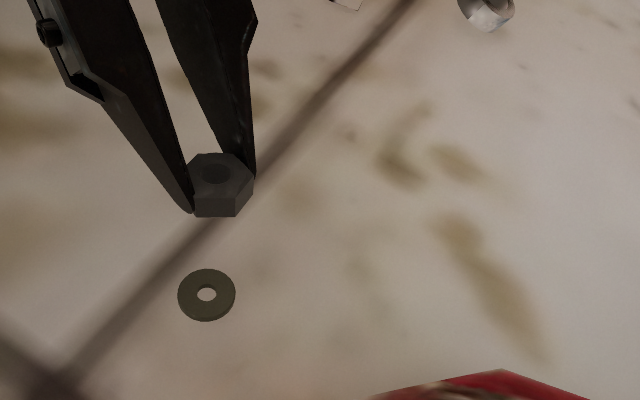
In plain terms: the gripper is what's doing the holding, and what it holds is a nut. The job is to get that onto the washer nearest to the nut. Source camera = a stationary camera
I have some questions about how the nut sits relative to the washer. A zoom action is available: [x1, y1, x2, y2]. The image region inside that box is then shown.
[90, 140, 310, 360]
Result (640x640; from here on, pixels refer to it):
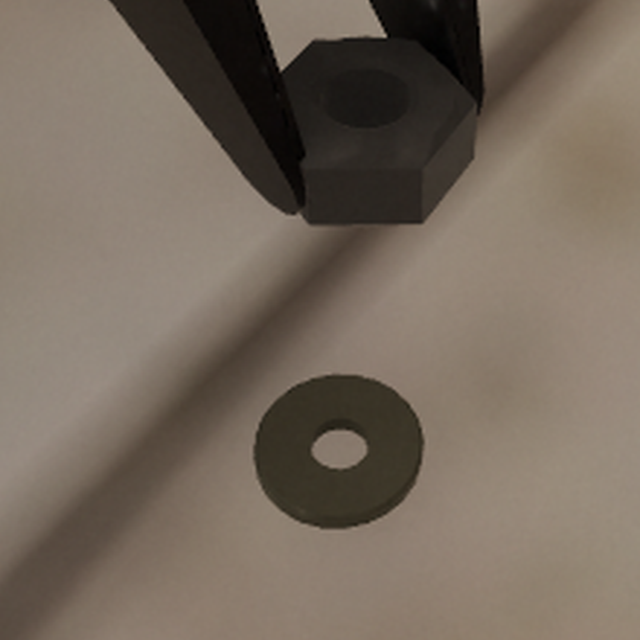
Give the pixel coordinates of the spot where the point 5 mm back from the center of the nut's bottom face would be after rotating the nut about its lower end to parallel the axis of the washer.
[369, 125]
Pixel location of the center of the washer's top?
[339, 443]
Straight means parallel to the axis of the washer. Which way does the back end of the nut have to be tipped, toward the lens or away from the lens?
Toward the lens
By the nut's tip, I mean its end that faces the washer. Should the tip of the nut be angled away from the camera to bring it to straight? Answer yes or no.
yes
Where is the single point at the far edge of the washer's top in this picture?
[342, 371]
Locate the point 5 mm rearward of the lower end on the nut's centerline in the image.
[366, 121]
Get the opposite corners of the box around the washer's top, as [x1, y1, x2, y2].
[255, 371, 423, 519]
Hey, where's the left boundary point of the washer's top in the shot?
[253, 443]
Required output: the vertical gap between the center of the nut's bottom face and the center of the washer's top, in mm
33.5
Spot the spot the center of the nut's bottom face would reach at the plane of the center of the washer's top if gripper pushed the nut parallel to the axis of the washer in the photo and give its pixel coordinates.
[359, 380]
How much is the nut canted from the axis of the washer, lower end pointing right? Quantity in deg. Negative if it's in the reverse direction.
3
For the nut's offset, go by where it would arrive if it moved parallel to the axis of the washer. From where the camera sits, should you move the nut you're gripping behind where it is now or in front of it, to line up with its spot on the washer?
In front
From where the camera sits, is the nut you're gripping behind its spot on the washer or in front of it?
Behind
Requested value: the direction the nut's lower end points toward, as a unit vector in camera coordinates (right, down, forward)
[-0.12, 0.70, 0.70]
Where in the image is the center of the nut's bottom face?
[367, 165]
